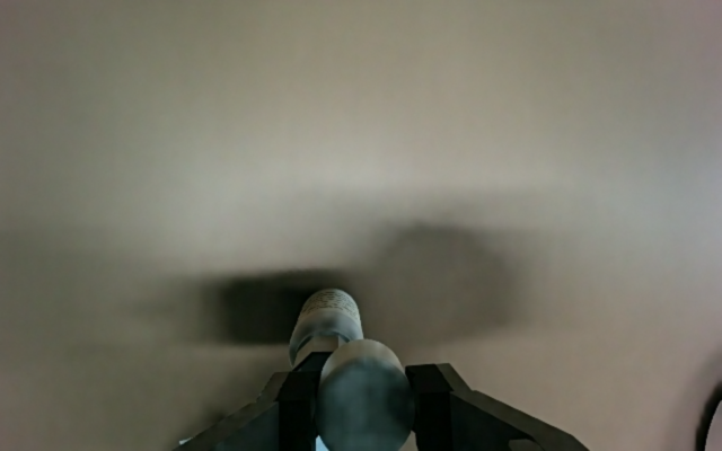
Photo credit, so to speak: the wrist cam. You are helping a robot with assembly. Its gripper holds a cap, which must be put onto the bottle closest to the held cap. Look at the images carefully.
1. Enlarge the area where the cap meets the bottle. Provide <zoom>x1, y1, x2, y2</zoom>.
<zoom>220, 241, 430, 451</zoom>
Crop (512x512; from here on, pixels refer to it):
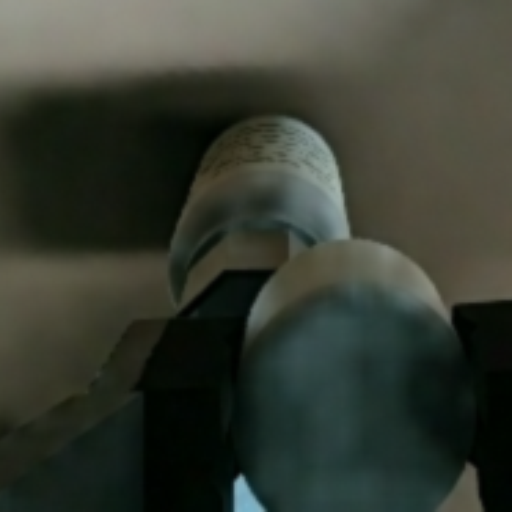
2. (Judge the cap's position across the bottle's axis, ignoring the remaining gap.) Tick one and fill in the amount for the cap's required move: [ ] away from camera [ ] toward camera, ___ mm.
Away from camera, 0.8 mm
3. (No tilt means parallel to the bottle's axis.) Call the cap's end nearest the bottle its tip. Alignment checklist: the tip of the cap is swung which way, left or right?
right
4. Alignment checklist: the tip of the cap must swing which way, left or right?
left
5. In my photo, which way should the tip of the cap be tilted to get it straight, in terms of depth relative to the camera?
Toward the camera
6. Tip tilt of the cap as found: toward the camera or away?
As found, the tip is tilted 8.9° away from the camera.
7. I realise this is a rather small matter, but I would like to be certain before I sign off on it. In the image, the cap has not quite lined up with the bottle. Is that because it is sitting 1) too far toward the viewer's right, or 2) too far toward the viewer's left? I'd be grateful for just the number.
1
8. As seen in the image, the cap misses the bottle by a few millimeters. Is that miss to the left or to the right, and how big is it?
To the right, 13.4 mm
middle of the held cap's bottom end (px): [347, 344]
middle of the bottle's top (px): [254, 343]
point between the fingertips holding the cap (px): [350, 356]
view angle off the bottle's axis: 38.2°
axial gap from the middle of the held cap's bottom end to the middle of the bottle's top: 2.9 mm
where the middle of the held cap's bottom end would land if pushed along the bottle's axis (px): [345, 330]
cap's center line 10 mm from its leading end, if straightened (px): [356, 405]
